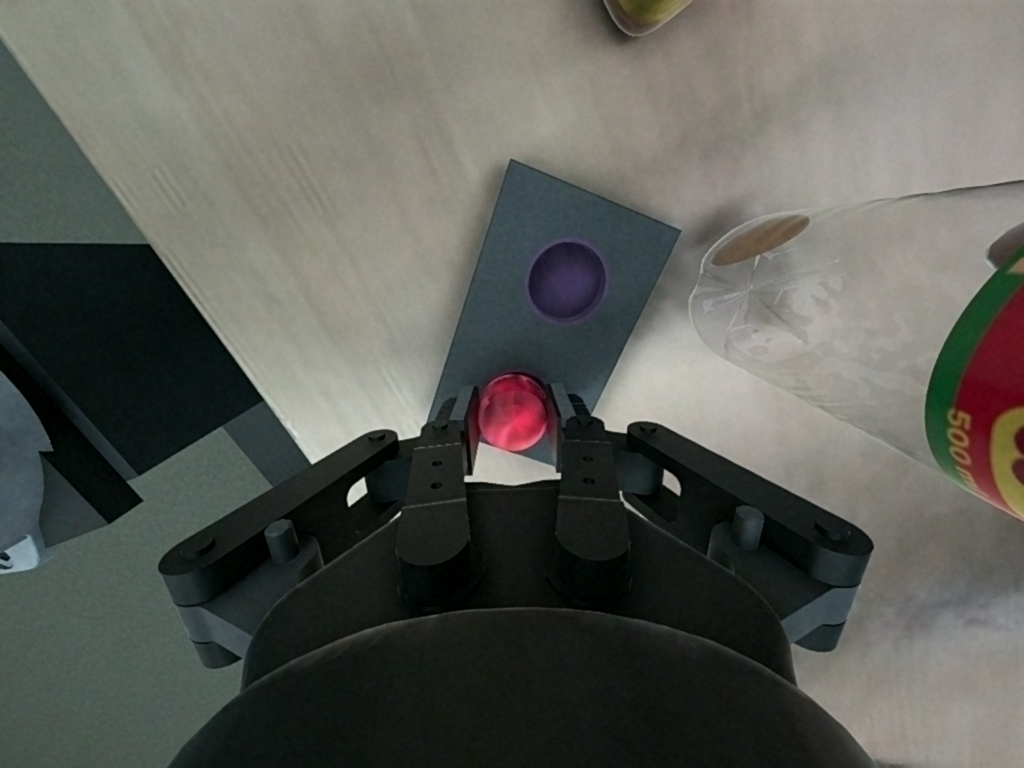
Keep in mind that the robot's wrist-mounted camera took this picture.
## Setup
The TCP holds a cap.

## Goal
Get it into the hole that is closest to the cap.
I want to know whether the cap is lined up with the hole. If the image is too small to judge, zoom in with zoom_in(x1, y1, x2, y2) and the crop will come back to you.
zoom_in(450, 330, 580, 460)
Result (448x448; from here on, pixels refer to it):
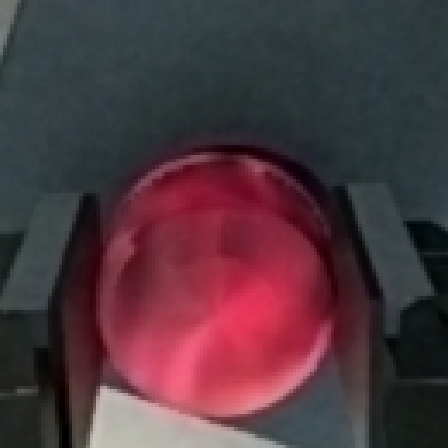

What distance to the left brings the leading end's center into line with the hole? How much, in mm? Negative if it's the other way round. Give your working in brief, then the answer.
Leading end at (217, 260), hole at (232, 257)
Gap along the axis ≈ 7.9 mm
Pushed straight in, it lands at (217, 237)
Its miss has a component of 14.7 px to the left
Scale that way ≈ 7.19 px/mm
Offset = 14.7 / 7.19 = 2.0 mm
Answer: -2.0

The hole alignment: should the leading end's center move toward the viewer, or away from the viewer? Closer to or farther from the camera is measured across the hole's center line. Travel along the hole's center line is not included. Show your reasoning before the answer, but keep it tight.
Leading end at (217, 260), hole at (232, 257)
Gap along the axis ≈ 7.9 mm
Pushed straight in, it lands at (217, 237)
Its miss has a component of 20.2 px toward the viewer
Scale that way ≈ 6.61 px/mm
Offset = 20.2 / 6.61 = 3.1 mm
Answer: Away
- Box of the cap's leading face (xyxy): [105, 153, 330, 361]
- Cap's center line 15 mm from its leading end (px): (217, 309)
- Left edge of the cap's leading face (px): (103, 260)
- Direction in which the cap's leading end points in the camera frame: [0.01, -0.35, 0.94]
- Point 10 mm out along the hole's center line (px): (232, 288)
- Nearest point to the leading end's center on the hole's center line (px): (232, 281)
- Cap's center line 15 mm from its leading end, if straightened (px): (216, 310)
